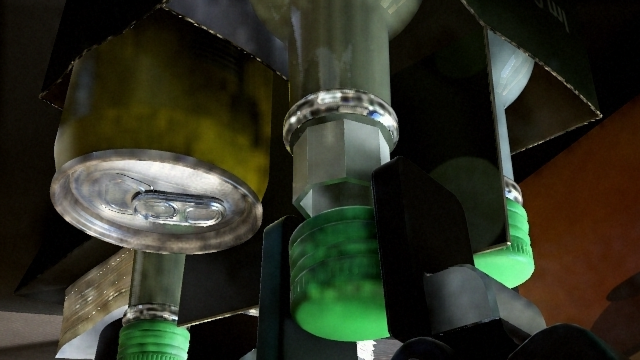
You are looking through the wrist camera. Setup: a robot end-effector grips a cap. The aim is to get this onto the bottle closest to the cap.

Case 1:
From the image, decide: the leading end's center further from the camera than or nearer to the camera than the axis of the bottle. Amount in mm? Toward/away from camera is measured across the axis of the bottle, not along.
1.5 mm further
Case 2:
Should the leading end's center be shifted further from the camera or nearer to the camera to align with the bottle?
Nearer
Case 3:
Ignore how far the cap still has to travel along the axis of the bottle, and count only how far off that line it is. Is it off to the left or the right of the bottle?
right
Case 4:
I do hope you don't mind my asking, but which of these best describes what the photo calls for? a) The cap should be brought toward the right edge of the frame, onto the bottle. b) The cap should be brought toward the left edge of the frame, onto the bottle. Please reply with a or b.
b
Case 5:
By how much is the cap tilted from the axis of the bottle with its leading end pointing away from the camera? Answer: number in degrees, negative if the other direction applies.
6
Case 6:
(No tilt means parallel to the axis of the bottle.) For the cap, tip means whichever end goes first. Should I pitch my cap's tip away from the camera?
No.
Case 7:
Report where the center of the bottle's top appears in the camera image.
(343,203)
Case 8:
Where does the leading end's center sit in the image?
(352,238)
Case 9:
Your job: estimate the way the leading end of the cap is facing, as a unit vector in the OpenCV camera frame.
[-0.02, -0.79, 0.61]
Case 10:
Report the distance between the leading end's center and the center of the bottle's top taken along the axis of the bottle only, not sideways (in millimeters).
7.2
